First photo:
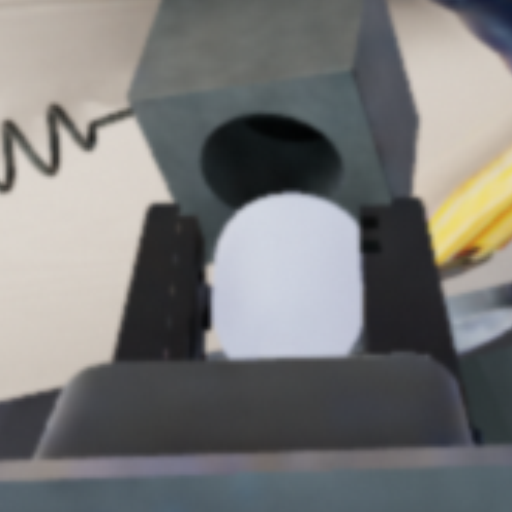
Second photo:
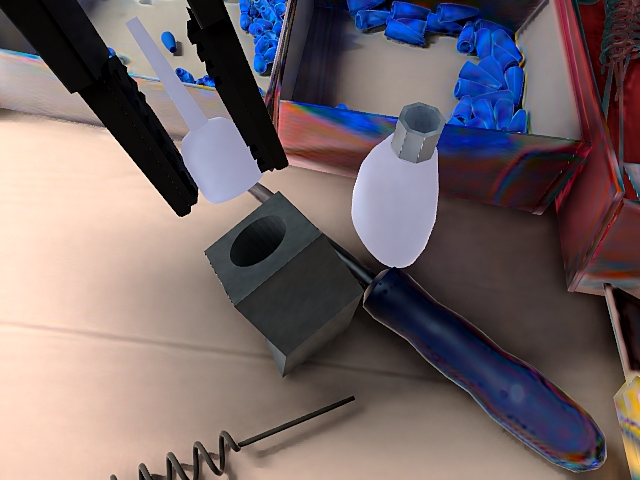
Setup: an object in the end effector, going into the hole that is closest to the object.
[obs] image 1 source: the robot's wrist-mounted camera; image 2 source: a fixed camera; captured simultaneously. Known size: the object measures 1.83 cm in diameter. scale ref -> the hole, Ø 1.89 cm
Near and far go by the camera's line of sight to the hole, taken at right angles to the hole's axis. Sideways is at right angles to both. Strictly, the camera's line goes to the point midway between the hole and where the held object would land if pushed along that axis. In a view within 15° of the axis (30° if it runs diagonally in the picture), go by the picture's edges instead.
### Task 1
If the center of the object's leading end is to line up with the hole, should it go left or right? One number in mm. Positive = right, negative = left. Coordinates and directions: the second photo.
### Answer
-5.6

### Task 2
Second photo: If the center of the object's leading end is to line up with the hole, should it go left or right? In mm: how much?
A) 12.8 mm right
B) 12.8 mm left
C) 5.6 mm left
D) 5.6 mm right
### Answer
C

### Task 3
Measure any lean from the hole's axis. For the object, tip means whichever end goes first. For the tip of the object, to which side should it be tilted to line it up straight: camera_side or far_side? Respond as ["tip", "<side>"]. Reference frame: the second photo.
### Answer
["tip", "far_side"]

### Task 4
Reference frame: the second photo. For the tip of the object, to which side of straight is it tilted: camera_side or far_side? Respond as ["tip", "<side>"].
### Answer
["tip", "camera_side"]

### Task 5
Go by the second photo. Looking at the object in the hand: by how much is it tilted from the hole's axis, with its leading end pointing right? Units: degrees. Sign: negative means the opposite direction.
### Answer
-6
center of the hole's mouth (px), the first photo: [272, 169]
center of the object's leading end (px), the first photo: [293, 254]
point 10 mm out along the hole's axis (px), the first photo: [260, 222]
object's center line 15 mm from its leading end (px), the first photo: [285, 335]
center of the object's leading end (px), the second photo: [236, 183]
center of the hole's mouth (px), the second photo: [257, 240]
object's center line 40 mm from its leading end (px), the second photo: [144, 40]
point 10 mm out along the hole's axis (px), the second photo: [237, 216]
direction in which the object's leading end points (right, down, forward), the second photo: [0.44, 0.75, 0.50]
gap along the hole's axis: 17.5 mm
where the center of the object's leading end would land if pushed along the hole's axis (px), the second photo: [271, 226]
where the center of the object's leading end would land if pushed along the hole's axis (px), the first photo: [311, 158]
